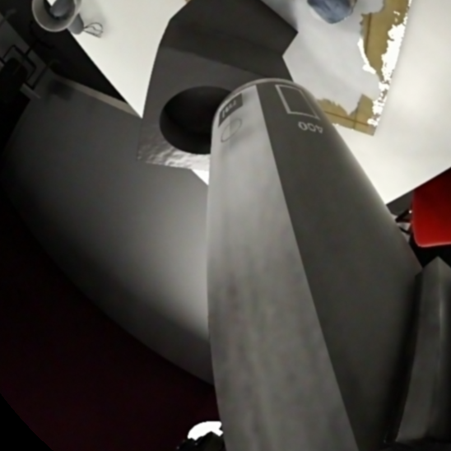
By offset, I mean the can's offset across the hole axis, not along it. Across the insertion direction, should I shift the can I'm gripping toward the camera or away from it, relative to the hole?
I should shift it away from the camera.
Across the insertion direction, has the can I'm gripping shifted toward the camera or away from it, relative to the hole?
It has shifted toward the camera.
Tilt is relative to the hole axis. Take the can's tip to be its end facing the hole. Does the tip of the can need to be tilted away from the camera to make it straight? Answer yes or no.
no
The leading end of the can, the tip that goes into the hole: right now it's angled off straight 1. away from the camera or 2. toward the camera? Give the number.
1
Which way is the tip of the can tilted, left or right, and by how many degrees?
Right, 3 degrees
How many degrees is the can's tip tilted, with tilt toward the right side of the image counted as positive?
3°
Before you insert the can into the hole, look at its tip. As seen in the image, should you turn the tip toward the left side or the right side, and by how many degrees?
The left side, 3 degrees
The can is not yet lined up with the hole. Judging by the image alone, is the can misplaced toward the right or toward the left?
Toward the right
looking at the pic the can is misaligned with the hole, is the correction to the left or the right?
to the left
